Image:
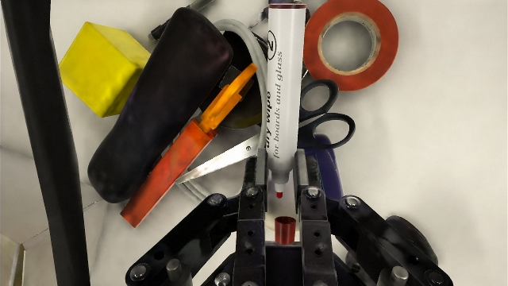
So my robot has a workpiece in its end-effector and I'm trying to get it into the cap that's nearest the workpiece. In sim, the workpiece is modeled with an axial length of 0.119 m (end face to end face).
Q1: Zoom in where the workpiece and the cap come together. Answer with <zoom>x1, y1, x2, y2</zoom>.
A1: <zoom>230, 140, 330, 240</zoom>
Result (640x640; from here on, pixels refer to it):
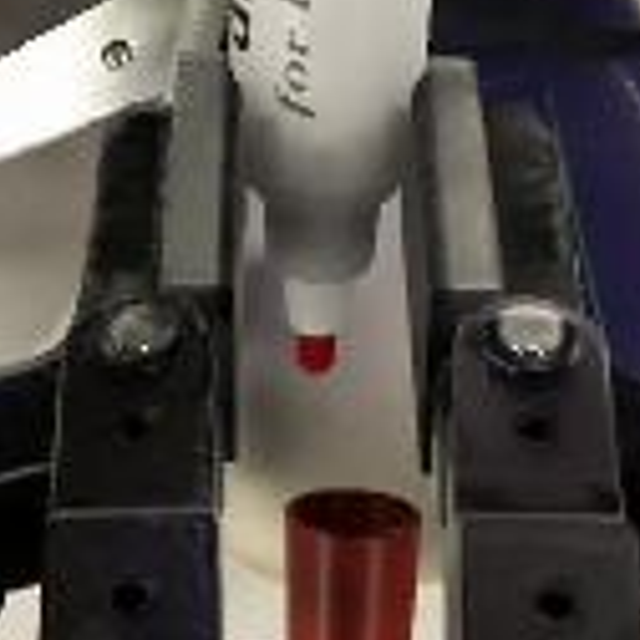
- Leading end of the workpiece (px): (314, 369)
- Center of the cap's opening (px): (353, 511)
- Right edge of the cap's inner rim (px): (412, 514)
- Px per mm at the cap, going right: 9.3
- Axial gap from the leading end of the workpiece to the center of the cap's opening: 17 mm
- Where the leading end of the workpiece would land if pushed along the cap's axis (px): (309, 521)
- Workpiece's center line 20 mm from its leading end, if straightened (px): (321, 181)
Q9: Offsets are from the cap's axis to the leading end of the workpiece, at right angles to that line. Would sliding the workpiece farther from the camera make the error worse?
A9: No
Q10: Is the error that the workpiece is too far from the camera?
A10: No
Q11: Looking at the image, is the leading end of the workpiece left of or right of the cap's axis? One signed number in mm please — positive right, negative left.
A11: -5
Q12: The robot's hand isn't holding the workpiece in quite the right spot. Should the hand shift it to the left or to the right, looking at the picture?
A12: It should shift it to the right.
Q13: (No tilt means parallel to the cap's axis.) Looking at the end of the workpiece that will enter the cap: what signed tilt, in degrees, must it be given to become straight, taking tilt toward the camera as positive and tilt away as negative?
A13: 19°
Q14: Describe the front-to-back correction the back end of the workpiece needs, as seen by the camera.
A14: Leaning away from the camera
